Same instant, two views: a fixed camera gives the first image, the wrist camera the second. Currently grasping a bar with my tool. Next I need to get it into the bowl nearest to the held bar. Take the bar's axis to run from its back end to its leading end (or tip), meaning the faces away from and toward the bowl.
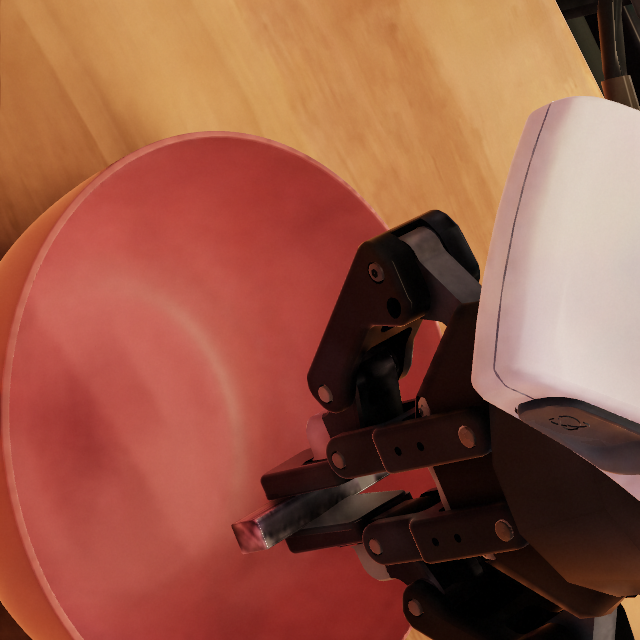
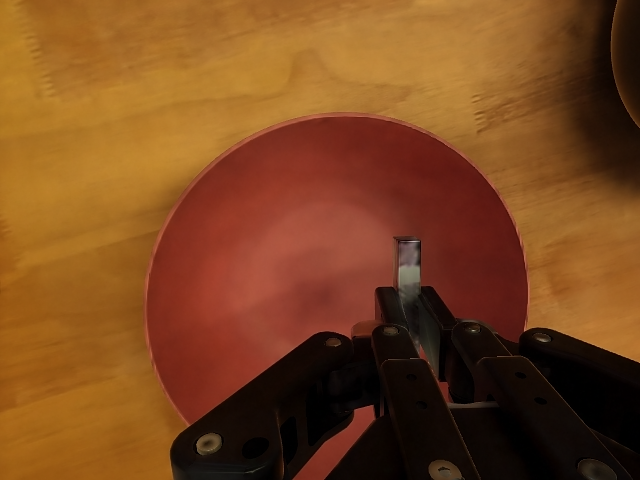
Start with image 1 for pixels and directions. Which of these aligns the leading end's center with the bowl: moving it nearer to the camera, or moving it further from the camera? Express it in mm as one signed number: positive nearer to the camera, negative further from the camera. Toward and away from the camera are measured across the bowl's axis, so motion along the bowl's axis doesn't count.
13.6
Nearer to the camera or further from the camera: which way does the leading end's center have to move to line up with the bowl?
nearer
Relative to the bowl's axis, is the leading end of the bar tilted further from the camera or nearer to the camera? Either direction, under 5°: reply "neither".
neither
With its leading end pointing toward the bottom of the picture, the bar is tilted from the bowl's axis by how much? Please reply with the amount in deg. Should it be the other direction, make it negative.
4
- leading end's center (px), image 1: (302, 499)
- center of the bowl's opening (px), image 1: (252, 428)
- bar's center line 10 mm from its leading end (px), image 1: (326, 495)
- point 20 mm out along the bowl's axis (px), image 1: (300, 422)
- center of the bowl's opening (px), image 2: (345, 315)
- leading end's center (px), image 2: (403, 301)
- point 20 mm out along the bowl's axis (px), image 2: (354, 334)
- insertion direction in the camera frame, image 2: [-0.09, -0.16, 0.98]
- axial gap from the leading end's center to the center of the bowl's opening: 3.2 mm
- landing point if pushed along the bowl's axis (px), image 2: (401, 298)
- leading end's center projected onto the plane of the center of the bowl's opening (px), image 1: (295, 499)
